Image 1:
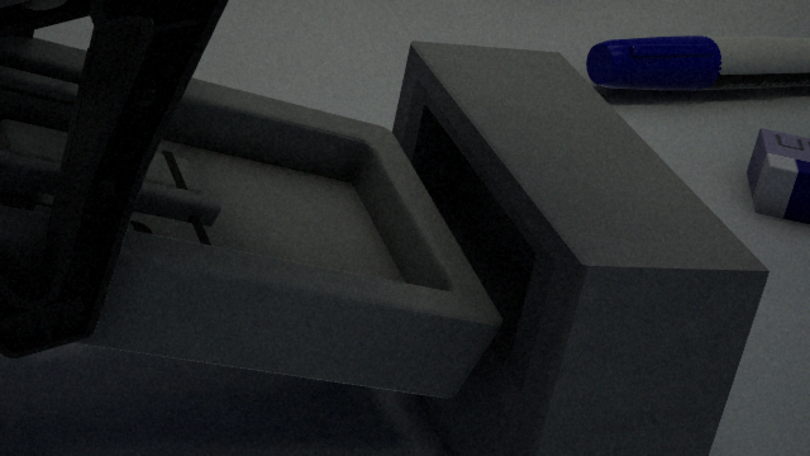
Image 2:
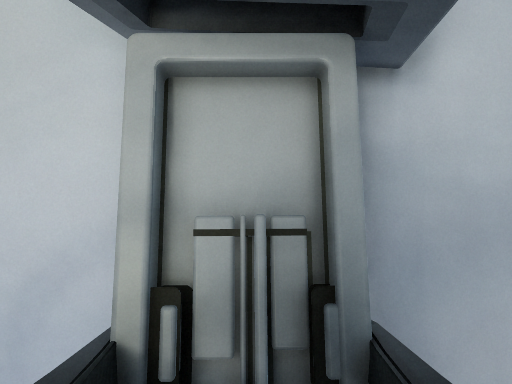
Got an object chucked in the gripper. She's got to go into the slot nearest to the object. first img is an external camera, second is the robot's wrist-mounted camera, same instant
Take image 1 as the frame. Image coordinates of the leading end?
(423, 257)

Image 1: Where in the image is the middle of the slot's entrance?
(464, 222)

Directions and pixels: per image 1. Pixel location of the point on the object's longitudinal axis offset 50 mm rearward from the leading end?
(180, 207)

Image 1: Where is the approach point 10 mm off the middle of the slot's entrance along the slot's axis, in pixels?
(412, 220)

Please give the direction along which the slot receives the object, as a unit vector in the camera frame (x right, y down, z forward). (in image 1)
[0.94, 0.03, 0.35]

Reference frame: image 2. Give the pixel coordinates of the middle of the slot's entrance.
(244, 18)

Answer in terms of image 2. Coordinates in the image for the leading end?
(242, 50)

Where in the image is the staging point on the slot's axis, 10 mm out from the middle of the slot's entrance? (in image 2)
(240, 58)

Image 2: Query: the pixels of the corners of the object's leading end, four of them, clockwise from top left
(127, 30), (353, 31), (337, 66), (147, 66)

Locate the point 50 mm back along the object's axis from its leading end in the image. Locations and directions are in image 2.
(242, 231)

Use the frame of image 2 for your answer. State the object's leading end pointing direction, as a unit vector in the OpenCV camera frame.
[-0.01, -0.98, 0.17]

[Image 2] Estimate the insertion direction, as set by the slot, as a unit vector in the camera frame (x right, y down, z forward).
[0.10, -0.99, -0.09]

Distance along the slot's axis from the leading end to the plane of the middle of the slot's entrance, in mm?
5.5 mm

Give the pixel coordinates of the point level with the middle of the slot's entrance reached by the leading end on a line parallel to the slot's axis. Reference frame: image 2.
(244, 29)

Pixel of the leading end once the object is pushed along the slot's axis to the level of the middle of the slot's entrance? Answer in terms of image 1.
(451, 258)

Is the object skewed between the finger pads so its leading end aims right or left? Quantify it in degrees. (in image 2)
0°

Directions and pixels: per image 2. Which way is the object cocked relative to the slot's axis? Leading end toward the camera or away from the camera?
Away

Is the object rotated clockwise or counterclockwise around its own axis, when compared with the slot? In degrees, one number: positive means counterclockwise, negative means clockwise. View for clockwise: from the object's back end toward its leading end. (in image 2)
-9

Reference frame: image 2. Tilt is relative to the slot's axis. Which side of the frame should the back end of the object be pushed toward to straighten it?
Left

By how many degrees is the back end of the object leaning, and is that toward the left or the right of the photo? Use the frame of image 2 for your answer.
5°, toward the right.

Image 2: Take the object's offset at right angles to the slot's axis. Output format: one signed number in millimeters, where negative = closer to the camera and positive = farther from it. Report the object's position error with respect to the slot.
8.5

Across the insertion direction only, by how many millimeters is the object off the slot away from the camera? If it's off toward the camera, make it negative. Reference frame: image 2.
+8.5 mm
